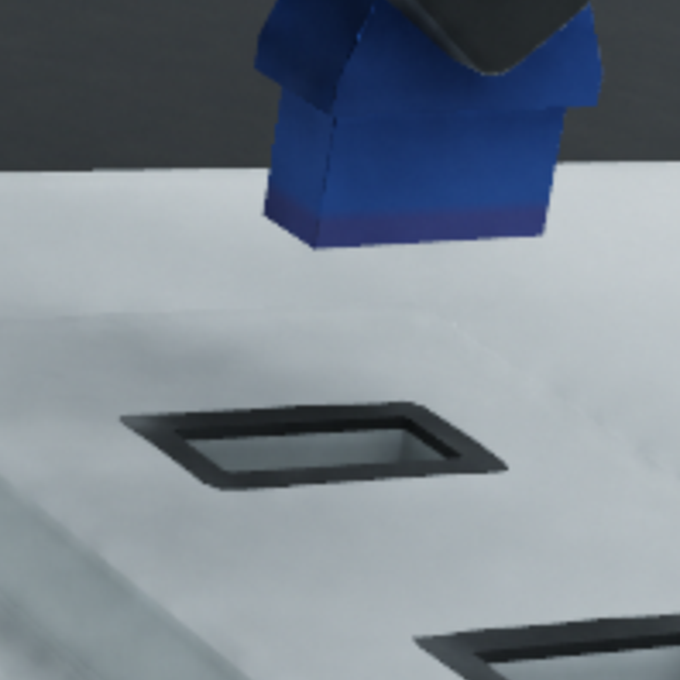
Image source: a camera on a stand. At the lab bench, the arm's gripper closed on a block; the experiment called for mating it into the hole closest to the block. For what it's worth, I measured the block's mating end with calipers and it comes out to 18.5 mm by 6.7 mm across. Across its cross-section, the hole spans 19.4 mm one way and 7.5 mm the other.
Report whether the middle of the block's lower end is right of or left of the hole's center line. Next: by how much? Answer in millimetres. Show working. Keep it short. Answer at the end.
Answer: Bottom at (404, 225), hole at (318, 444)
Gap along the axis ≈ 16.0 mm
Pushed straight in, it lands at (359, 446)
Its miss has a component of 40.5 px right
Scale that way ≈ 14.81 px/mm
Offset = 40.5 / 14.81 = 2.7 mm
=> right, 2.7 mm

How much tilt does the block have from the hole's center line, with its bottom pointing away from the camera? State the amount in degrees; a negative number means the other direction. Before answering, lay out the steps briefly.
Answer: If it were straight, the block would be seen about 73° from end-on
It's seen about 72° from end-on
Its rear end leans 73 - 72 = 1° toward the camera, so its bottom points away from the camera
=> 1

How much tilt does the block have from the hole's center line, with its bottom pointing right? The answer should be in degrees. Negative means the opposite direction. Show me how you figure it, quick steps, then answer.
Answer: Bottom at (404, 225)
10 mm back along its center line: (428, 83)
If it were straight, that would be at (433, 83)
The difference has a component of 4.5 px left
At about 15.19 px/mm, that's 4.5 / 15.19 = 0.3 mm
Its rear end leans asin(0.3 / 10) = 2° that way, so its bottom points right
=> 2
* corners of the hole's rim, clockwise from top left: (168, 428), (406, 416), (466, 459), (226, 473)
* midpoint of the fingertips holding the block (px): (452, 4)
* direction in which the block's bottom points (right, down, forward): [-0.17, 0.92, 0.35]
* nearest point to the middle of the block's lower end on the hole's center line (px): (362, 222)
